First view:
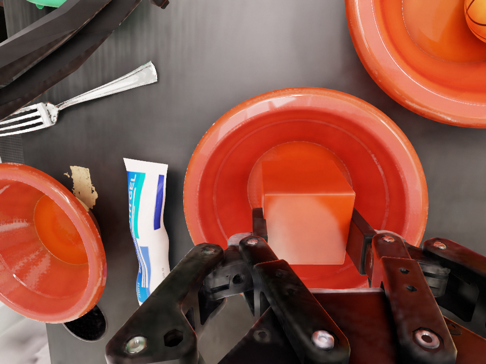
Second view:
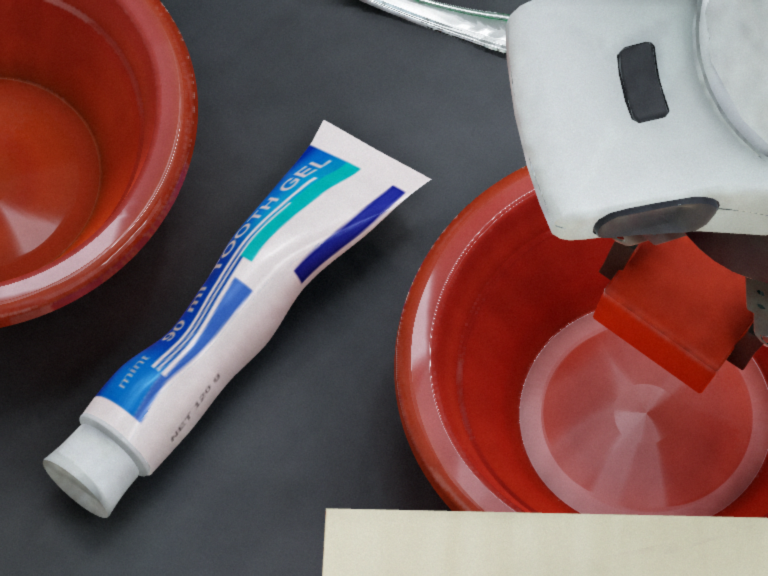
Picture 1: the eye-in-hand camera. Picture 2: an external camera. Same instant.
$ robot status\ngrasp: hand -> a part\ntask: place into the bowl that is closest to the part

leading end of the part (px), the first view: [294, 191]
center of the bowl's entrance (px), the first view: [293, 213]
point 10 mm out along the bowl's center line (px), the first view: [292, 218]
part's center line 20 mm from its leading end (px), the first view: [299, 206]
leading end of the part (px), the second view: [684, 303]
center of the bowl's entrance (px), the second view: [650, 354]
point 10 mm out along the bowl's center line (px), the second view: [651, 342]
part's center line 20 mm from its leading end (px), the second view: [691, 291]
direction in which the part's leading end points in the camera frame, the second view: [-0.01, 0.21, 0.98]
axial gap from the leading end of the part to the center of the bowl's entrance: 8.8 mm
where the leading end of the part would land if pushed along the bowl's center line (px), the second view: [682, 314]
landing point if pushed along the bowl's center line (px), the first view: [295, 188]
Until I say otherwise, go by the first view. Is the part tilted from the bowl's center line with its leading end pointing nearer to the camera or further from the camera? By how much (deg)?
9° nearer
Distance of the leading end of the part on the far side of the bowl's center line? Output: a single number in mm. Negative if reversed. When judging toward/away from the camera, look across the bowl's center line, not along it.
-19.5
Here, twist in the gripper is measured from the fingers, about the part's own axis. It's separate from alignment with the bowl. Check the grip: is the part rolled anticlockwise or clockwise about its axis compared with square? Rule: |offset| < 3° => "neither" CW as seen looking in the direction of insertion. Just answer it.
neither
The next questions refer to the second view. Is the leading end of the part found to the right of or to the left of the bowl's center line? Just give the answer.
right
